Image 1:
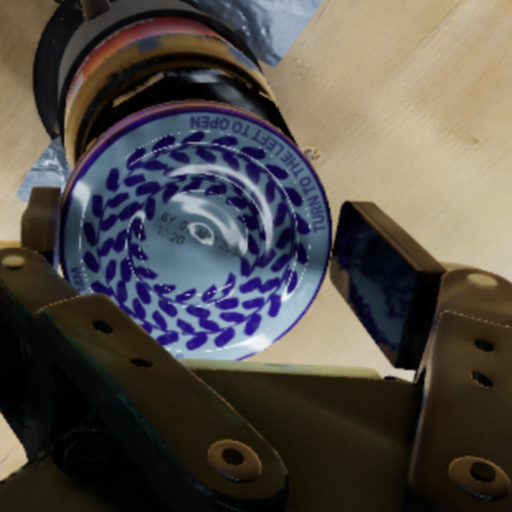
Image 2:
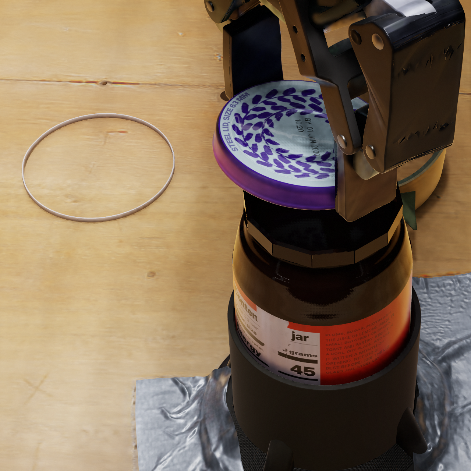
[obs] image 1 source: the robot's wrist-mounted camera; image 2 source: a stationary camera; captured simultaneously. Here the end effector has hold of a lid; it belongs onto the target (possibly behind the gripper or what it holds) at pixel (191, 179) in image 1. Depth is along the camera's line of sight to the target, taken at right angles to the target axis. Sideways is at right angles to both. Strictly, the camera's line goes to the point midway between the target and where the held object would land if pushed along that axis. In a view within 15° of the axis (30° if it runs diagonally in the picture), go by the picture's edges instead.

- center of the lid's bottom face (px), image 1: (188, 233)
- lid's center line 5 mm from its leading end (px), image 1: (192, 239)
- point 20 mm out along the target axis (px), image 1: (204, 206)
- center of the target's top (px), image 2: (322, 197)
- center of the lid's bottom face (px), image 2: (302, 151)
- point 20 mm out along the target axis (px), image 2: (322, 158)
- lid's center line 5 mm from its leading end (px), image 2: (304, 140)
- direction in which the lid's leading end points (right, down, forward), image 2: [-0.10, 0.75, 0.66]
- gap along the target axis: 24 mm
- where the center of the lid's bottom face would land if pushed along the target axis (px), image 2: (303, 197)
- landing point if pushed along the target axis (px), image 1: (175, 198)
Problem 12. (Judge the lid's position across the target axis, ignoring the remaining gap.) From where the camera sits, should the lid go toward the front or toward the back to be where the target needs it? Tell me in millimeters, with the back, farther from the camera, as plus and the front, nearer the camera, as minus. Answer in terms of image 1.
-4 mm
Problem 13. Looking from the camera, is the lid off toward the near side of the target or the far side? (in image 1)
Far side
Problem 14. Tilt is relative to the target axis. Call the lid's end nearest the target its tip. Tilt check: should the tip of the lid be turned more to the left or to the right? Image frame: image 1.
right
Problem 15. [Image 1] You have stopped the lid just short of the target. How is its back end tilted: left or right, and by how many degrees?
Right, 4°
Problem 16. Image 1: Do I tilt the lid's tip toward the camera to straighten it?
Yes.
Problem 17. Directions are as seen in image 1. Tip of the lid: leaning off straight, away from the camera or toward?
Away
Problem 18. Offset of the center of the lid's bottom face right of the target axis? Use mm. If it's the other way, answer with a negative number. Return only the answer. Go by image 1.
-6
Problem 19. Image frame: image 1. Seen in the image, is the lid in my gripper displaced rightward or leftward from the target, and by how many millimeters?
Leftward, 6 mm
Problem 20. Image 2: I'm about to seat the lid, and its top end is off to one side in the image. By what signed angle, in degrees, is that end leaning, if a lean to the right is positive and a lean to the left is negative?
8°
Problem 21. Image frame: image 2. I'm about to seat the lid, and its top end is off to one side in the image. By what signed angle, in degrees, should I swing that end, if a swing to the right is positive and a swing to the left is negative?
-8°
